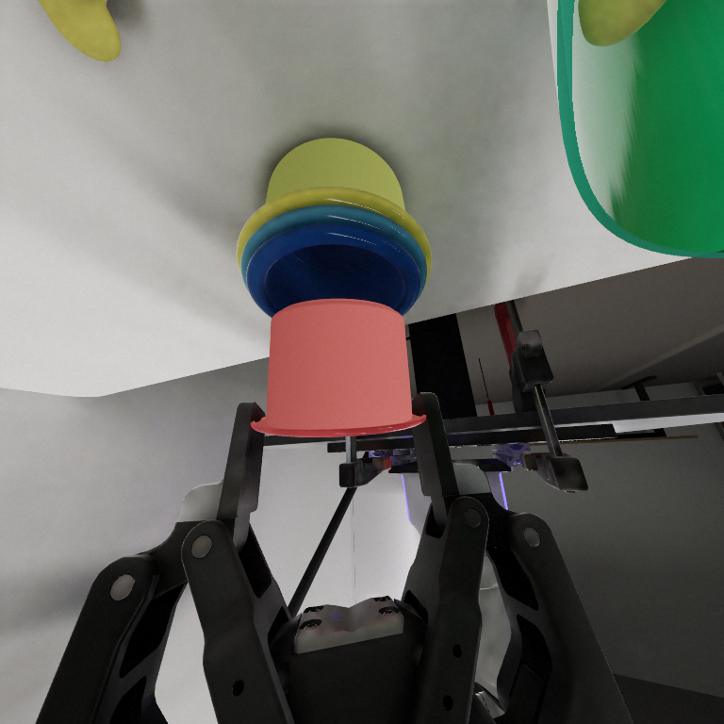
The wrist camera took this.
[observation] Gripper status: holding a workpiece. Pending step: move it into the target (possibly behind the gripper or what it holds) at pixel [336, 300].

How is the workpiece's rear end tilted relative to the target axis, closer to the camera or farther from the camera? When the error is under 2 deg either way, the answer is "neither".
Farther

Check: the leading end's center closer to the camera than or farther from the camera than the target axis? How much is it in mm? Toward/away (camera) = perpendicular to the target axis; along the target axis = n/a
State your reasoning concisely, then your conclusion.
Leading end at (339, 319), target at (336, 300)
Gap along the axis ≈ 9.1 mm
Pushed straight in, it lands at (338, 302)
Its miss has a component of 1.1 px farther from the camera
Scale that way ≈ 1.3 px/mm
Offset = 1.1 / 1.3 = 0.8 mm
Final answer: 0.8 mm farther
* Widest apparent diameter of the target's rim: 145 px
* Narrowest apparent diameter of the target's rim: 87 px
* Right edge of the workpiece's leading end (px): (399, 319)
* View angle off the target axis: 55 deg
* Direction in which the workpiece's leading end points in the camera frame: [-0.03, -0.99, 0.11]
